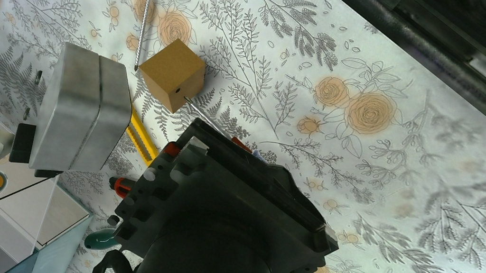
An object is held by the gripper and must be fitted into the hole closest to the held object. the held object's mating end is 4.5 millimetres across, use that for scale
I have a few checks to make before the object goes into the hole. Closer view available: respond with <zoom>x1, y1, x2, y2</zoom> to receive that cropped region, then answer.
<zoom>130, 60, 230, 160</zoom>
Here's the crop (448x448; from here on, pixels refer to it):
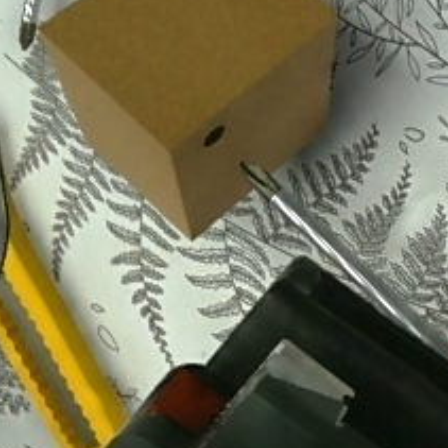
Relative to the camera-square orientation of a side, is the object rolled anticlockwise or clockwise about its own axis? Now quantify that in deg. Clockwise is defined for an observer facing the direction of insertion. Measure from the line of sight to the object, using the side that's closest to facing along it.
Can't tell exactly from this view: probably between 28° clockwise and 17° anticlockwise. A closer look or another angle would help.
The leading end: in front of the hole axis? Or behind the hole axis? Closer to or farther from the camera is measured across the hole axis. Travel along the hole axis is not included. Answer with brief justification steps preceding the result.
Leading end at (240, 162), hole at (214, 136)
Gap along the axis ≈ 6.6 mm
Pushed straight in, it lands at (217, 140)
Its miss has a component of 4.7 px away from the viewer
Scale that way ≈ 1.9 px/mm
Offset = 4.7 / 1.9 = 2.5 mm
Answer: Behind
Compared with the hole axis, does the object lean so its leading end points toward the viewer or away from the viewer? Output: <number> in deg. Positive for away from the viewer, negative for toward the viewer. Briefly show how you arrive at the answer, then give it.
If it were straight, the object would be seen about 71° from end-on
It's seen about 75° from end-on
Its tail end leans 75 - 71 = 4° away from the viewer, so its leading end points toward the viewer
Answer: -4
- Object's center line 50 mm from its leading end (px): (421, 331)
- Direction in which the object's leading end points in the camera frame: [-0.73, -0.68, -0.06]
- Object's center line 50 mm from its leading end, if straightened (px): (420, 331)
